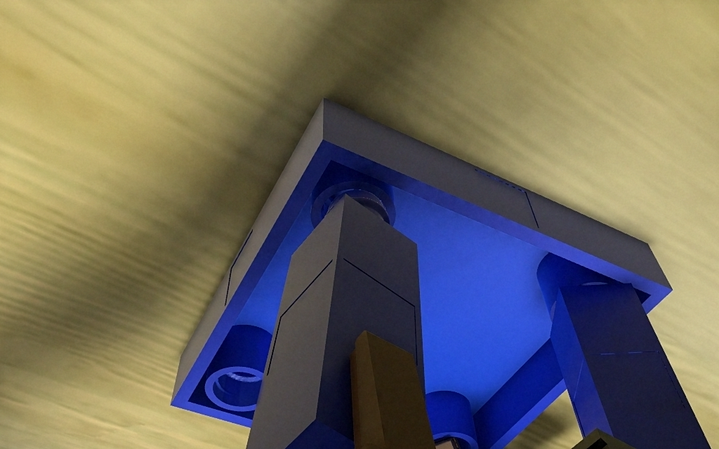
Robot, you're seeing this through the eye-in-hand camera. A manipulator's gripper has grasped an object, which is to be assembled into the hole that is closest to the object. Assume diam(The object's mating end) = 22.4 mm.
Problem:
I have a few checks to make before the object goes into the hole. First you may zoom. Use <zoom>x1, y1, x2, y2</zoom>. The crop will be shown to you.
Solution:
<zoom>230, 100, 540, 410</zoom>
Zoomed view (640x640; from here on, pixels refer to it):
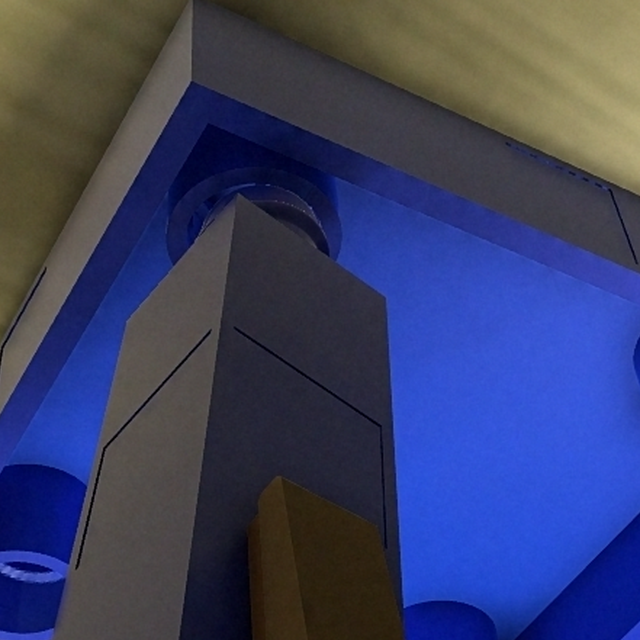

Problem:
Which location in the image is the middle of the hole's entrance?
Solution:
(254, 239)

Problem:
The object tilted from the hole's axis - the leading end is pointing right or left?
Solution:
right

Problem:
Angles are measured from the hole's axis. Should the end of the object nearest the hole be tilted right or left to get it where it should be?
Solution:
left

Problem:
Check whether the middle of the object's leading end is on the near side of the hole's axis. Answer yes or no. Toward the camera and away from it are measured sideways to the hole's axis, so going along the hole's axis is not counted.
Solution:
yes

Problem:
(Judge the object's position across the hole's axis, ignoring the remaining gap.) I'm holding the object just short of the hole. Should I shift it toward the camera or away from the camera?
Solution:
I should shift it away from the camera.

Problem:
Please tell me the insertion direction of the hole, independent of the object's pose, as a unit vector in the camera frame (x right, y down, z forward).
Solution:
[-0.03, -0.62, 0.79]

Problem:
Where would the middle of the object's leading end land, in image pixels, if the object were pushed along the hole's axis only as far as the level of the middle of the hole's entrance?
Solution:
(260, 213)

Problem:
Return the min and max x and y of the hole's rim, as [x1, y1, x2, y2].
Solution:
[186, 184, 322, 292]

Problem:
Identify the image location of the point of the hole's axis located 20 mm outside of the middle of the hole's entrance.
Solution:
(257, 311)

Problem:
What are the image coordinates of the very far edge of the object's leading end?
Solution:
(262, 285)

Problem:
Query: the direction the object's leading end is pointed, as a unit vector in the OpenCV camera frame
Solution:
[0.04, -0.49, 0.87]

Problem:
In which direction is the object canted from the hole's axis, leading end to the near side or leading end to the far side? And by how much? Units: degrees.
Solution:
far side, 9°

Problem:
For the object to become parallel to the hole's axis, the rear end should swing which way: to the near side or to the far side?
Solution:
far side

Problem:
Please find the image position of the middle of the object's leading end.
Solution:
(261, 234)
